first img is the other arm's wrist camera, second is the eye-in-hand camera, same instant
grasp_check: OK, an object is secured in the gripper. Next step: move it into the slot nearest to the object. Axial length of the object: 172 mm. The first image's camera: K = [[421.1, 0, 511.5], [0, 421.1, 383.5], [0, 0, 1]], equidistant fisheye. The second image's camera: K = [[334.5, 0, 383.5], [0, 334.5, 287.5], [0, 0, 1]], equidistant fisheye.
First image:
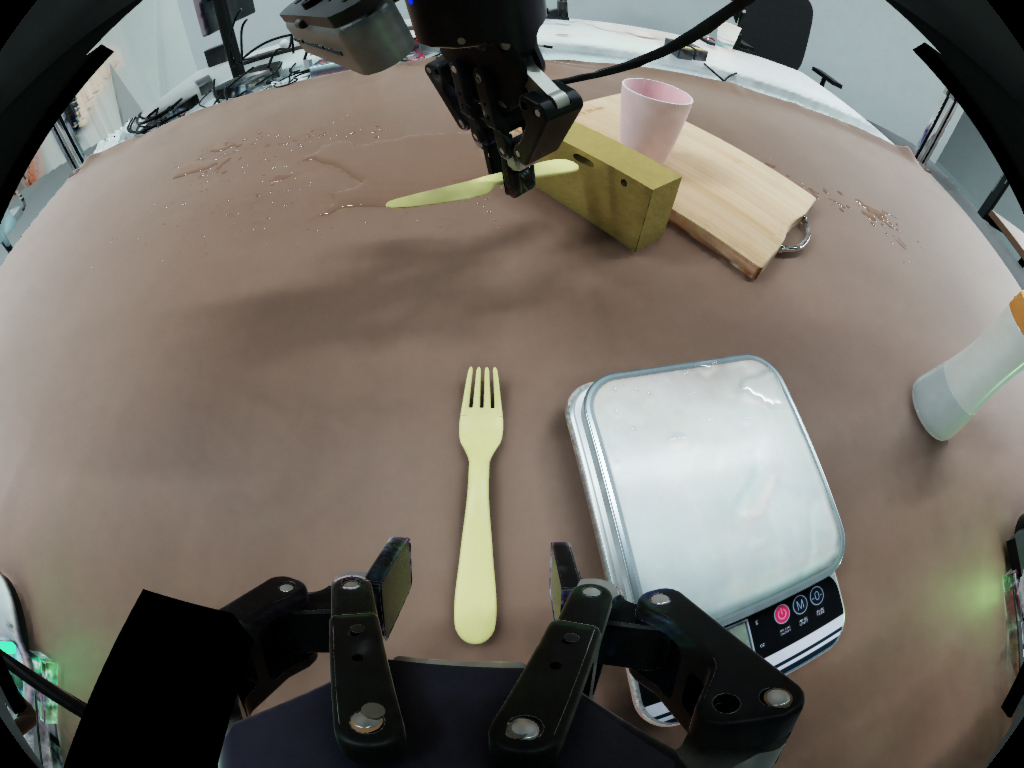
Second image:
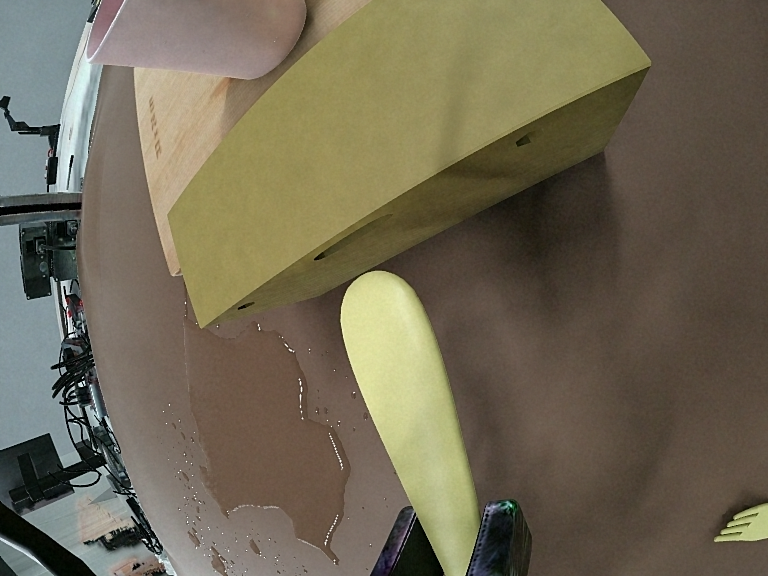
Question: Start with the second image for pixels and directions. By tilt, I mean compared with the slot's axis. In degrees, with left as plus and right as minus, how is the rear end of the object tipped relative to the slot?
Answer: +5°

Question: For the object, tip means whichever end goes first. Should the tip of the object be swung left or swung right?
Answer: It should be swung left.

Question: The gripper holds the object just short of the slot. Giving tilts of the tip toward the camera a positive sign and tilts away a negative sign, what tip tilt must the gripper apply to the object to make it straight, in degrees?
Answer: +8°

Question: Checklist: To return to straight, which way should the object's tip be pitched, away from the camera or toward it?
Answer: The tip should be pitched 8° toward the camera.

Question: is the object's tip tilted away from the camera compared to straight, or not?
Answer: yes

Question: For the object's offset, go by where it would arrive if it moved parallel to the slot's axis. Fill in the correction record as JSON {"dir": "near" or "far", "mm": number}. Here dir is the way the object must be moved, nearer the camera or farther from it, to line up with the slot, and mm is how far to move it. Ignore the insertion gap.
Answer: {"dir": "near", "mm": 2.7}

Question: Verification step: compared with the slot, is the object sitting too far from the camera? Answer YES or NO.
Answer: YES
